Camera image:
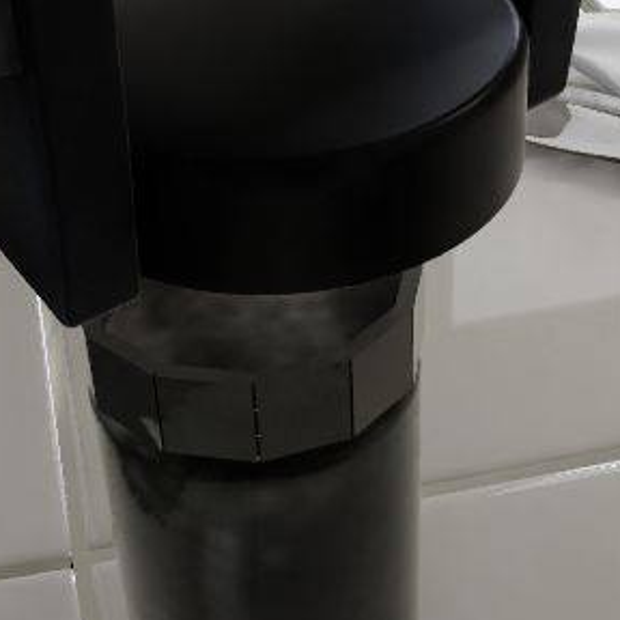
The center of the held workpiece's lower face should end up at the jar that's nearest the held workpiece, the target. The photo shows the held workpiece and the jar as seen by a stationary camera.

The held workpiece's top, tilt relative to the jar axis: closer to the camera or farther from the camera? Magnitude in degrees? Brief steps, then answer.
If it were straight, the held workpiece would be seen about 57° from end-on
It's seen about 58° from end-on
Its top leans 58 - 57 = 1° farther from the camera, so its bottom points closer to the camera
Answer: 1° farther
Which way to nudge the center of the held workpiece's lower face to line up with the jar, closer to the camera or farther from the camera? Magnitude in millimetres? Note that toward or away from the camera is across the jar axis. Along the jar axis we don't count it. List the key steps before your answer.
Bottom at (284, 150), jar at (245, 265)
Gap along the axis ≈ 22.2 mm
Pushed straight on, it lands at (294, 330)
Its miss has a component of 68.3 px closer to the camera
Scale that way ≈ 5.78 px/mm
Offset = 68.3 / 5.78 = 11.8 mm
Answer: 11.8 mm farther
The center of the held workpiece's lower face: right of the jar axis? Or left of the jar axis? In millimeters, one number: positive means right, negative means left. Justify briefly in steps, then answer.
Bottom at (284, 150), jar at (245, 265)
Gap along the axis ≈ 22.2 mm
Pushed straight on, it lands at (294, 330)
Its miss has a component of 44.4 px right
Scale that way ≈ 9.31 px/mm
Offset = 44.4 / 9.31 = 4.8 mm
Answer: 4.8
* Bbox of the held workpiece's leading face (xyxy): [47, 37, 525, 298]
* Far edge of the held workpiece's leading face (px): (273, 38)
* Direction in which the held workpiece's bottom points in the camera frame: [0.07, 0.82, 0.57]
